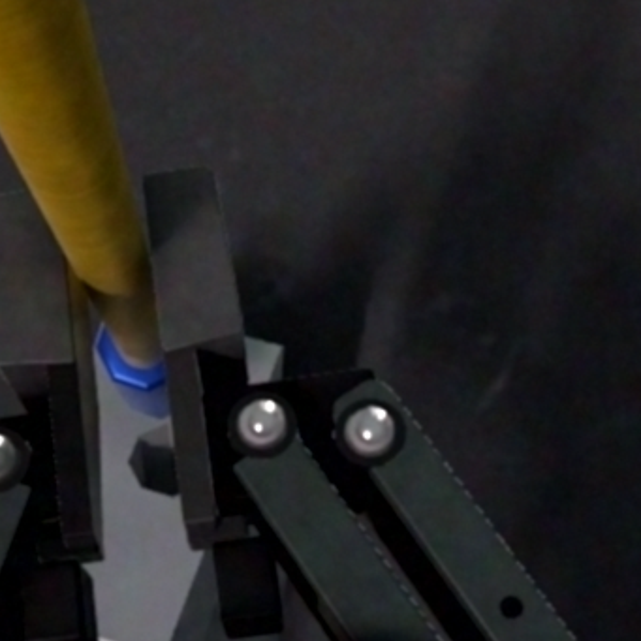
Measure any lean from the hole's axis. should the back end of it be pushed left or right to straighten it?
right

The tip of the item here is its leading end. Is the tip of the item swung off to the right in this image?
Yes.

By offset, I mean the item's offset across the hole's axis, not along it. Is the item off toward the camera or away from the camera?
away from the camera

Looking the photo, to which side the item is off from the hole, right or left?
Left

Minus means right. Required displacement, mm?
-0.9 mm

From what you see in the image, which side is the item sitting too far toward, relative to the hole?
The left

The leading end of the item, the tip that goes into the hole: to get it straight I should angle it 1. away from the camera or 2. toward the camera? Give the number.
2
